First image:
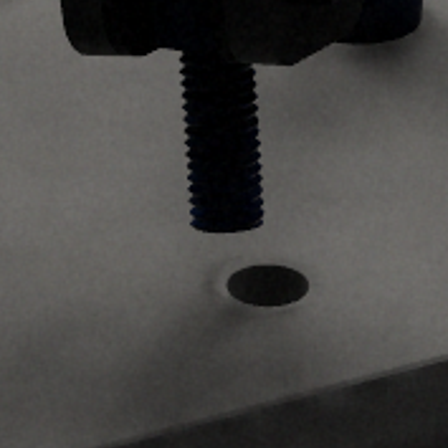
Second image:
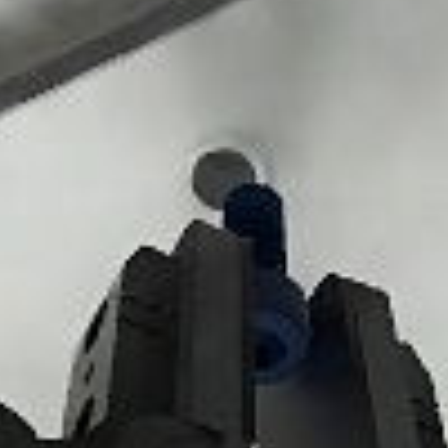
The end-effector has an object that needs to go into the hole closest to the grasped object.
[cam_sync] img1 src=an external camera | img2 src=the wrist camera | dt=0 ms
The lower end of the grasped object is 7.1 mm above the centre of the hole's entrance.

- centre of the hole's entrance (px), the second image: (223, 180)
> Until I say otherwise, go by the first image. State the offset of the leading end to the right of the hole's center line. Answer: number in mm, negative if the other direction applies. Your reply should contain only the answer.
-5
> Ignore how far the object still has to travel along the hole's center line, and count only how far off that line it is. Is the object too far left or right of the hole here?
left
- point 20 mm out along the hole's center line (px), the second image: (208, 239)
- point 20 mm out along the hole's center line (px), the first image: (271, 120)
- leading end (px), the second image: (252, 205)
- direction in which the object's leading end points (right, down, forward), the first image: [0.08, 0.92, 0.38]
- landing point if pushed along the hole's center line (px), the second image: (256, 185)
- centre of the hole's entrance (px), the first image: (267, 284)
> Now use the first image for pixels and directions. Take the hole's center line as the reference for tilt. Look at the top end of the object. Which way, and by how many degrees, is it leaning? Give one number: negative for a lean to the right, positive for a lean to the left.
+4°
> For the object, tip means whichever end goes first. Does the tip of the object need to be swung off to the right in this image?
No.
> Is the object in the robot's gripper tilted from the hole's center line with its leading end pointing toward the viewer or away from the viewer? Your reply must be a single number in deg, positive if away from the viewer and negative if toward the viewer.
-15
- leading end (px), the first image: (227, 225)
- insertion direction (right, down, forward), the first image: [0.01, 0.80, 0.60]
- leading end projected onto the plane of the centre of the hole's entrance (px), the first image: (227, 281)
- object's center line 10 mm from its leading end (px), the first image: (221, 134)
